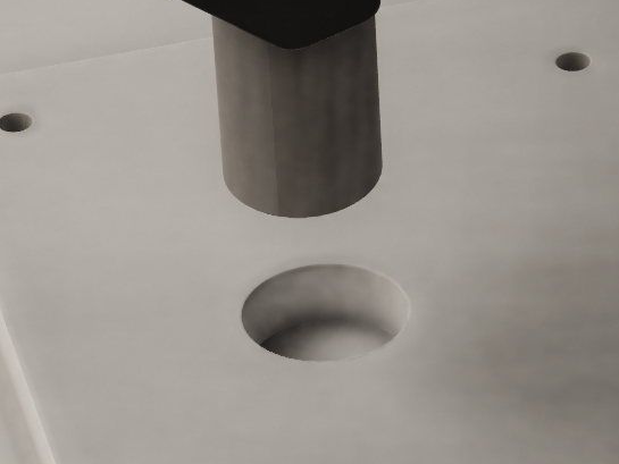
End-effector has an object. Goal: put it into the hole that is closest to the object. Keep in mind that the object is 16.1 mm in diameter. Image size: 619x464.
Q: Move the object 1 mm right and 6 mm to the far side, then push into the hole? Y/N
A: No. Tilt the object's rear end 5 degrees to the far side, pivoting on its leading end. Then make that move, and slide it straight in.
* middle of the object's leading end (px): (302, 171)
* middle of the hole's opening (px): (325, 310)
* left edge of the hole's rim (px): (241, 315)
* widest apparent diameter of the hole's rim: 166 px
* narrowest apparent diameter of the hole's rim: 96 px
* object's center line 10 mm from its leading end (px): (298, 92)
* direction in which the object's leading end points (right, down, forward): [0.06, 0.78, 0.62]
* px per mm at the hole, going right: 9.7
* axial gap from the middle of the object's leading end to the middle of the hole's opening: 22 mm
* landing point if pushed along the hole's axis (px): (313, 344)
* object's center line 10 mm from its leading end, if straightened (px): (297, 88)
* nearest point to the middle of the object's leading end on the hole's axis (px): (314, 138)
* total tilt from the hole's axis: 5 degrees
